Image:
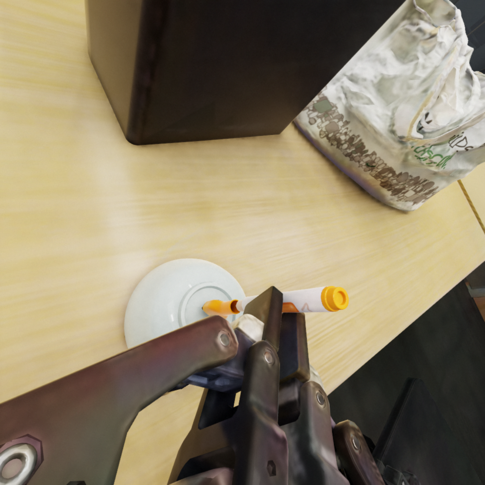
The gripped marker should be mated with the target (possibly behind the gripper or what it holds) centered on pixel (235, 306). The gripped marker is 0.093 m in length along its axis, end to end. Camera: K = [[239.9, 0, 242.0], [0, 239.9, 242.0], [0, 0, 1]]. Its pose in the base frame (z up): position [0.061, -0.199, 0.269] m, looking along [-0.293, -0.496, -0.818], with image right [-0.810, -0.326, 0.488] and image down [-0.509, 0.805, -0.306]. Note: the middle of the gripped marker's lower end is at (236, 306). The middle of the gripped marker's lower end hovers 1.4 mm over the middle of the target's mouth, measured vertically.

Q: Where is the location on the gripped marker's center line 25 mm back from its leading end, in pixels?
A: (253, 305)
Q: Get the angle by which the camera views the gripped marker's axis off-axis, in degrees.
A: 26
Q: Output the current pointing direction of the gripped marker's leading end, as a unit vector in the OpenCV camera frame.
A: [-0.46, 0.25, 0.85]
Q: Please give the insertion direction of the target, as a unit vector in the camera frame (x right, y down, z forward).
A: [-0.49, 0.31, 0.82]
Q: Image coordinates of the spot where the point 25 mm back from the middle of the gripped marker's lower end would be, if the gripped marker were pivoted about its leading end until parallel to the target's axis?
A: (255, 302)
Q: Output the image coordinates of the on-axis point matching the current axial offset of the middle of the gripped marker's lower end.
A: (236, 306)
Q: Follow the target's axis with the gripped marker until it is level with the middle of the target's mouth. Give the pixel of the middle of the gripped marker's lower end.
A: (235, 306)
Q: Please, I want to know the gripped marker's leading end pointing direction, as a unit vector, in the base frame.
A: [-0.01, -0.07, -1.00]
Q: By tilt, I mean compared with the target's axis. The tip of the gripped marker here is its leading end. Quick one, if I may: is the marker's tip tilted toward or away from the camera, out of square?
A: Away
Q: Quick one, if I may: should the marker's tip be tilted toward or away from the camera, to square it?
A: Toward
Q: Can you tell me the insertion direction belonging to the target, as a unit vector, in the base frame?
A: [0.00, 0.00, -1.00]
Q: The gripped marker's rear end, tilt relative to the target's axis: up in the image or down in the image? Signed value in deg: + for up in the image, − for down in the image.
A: -3
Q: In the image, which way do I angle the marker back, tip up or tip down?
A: Tip down
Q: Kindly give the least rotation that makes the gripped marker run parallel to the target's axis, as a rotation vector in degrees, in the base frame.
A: [4, 0, 0]
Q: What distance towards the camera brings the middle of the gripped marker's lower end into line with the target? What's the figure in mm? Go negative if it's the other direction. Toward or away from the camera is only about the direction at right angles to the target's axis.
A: 0
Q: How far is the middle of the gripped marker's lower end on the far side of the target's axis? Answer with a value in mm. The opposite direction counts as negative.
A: 0
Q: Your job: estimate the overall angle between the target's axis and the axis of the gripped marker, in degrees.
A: 4
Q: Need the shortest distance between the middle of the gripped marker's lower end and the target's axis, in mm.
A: 0
